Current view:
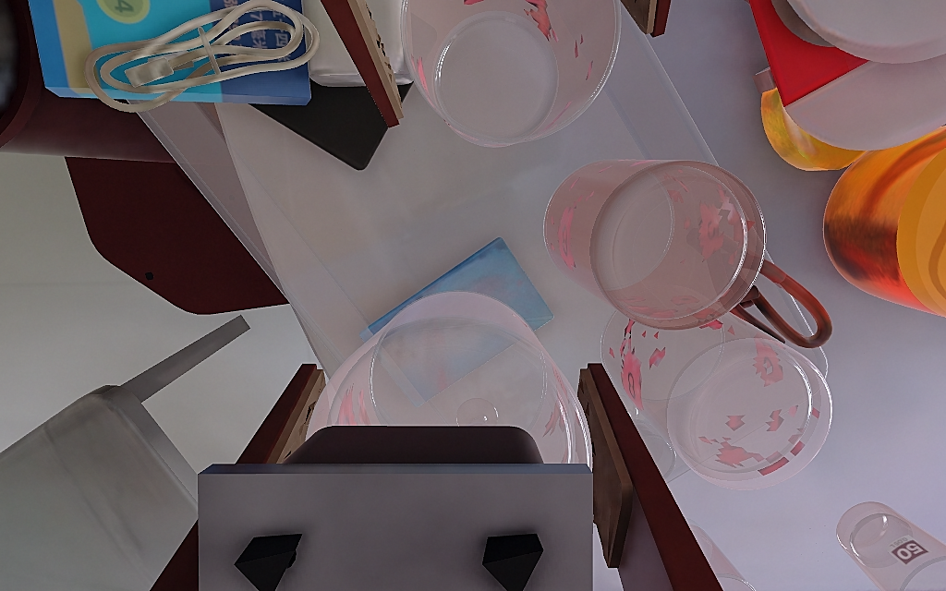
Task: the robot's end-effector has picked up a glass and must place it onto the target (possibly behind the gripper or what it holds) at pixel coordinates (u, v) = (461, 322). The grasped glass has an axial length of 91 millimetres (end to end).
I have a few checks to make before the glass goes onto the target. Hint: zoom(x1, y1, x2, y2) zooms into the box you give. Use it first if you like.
zoom(190, 90, 680, 580)
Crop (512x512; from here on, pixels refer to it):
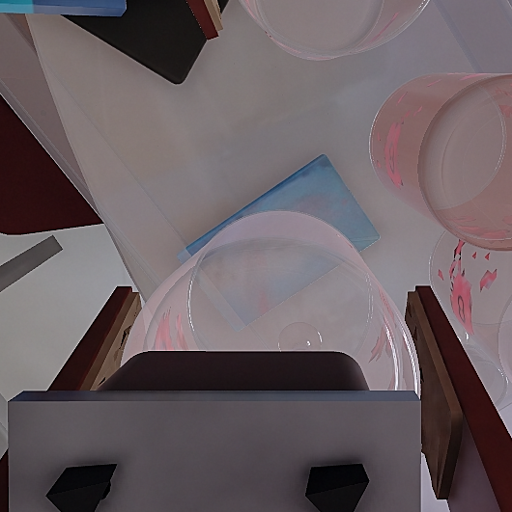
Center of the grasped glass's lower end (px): [279, 302]
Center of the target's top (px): [283, 243]
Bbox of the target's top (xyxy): [184, 151, 383, 327]
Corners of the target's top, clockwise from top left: [184, 247], [324, 151], [383, 238], [245, 327]
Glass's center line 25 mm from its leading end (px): [278, 318]
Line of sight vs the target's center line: 16 degrees
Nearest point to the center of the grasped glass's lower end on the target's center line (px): [282, 301]
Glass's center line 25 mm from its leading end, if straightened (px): [278, 333]
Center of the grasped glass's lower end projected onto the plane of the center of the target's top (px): [281, 243]
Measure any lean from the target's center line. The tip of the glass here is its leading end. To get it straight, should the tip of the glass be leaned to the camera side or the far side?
Lean it 11° to the camera side.
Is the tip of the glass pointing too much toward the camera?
No
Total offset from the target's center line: 1.0 mm
